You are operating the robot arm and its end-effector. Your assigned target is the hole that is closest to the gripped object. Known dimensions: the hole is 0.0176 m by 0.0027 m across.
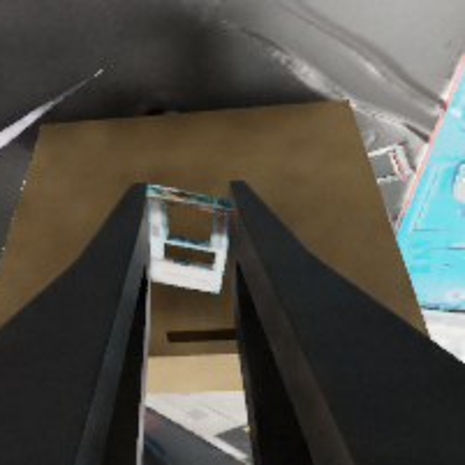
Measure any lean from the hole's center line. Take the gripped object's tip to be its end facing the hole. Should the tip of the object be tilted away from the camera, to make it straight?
No
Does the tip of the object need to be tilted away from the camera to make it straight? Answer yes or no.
no
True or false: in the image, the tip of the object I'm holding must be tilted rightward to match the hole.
True
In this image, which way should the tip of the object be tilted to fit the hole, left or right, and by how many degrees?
Right, 7 degrees
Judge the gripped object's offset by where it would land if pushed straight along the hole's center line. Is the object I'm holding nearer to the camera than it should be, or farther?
It's farther than it should be.
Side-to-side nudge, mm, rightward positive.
2 mm
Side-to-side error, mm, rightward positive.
-2 mm
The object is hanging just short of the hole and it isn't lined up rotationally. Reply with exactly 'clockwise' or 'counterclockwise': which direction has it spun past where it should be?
clockwise
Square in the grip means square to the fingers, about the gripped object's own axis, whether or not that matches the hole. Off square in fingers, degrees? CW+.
+12°
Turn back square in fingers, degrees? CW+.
-12°
